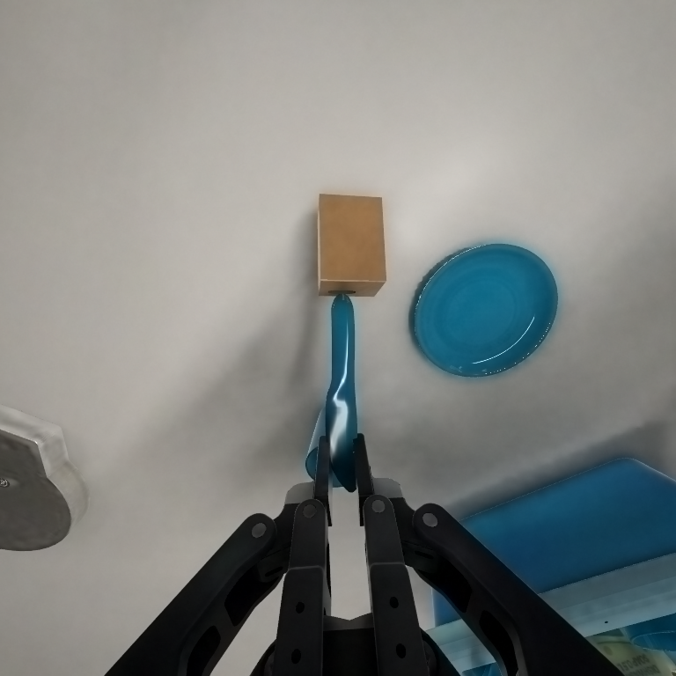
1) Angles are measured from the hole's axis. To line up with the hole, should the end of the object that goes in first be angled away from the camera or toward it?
away
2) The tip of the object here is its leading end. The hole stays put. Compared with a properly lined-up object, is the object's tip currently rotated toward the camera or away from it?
The tip is rotated 11° toward the camera.
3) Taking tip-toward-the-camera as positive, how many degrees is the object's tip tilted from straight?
11 degrees
